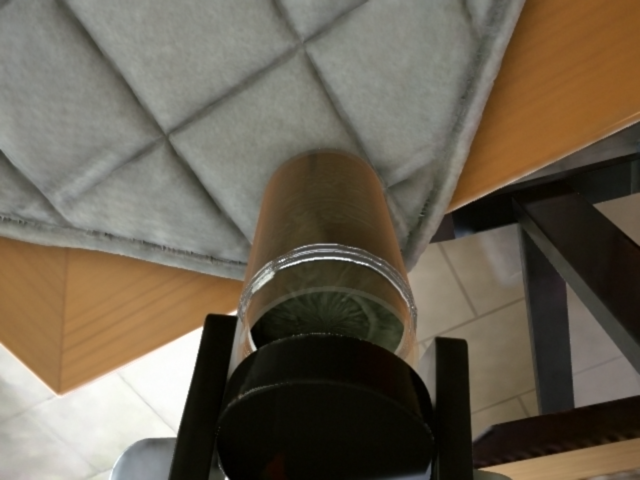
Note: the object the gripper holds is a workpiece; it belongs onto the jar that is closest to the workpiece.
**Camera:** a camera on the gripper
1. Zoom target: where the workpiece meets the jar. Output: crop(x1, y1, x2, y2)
crop(170, 130, 520, 480)
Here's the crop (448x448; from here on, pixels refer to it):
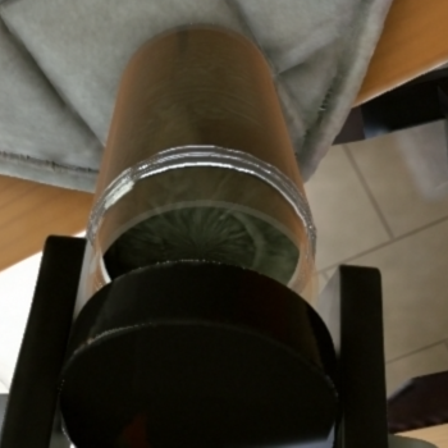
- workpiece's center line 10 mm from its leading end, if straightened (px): (202, 407)
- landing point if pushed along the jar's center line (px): (201, 336)
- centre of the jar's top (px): (202, 298)
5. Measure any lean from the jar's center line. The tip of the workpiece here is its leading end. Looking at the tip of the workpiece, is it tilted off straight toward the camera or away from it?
Toward
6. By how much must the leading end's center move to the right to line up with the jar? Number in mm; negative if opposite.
0.4
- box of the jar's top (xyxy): [85, 199, 320, 381]
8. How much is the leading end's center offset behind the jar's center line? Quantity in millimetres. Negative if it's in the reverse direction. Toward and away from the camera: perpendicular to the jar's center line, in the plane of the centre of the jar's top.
8.9
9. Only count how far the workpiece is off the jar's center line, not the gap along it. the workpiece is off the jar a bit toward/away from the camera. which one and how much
away, 8.9 mm
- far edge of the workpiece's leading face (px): (204, 440)
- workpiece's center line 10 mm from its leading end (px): (197, 409)
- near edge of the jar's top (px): (199, 198)
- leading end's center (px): (201, 359)
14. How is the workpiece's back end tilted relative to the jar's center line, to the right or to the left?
left
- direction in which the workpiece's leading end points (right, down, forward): [0.08, -0.52, 0.85]
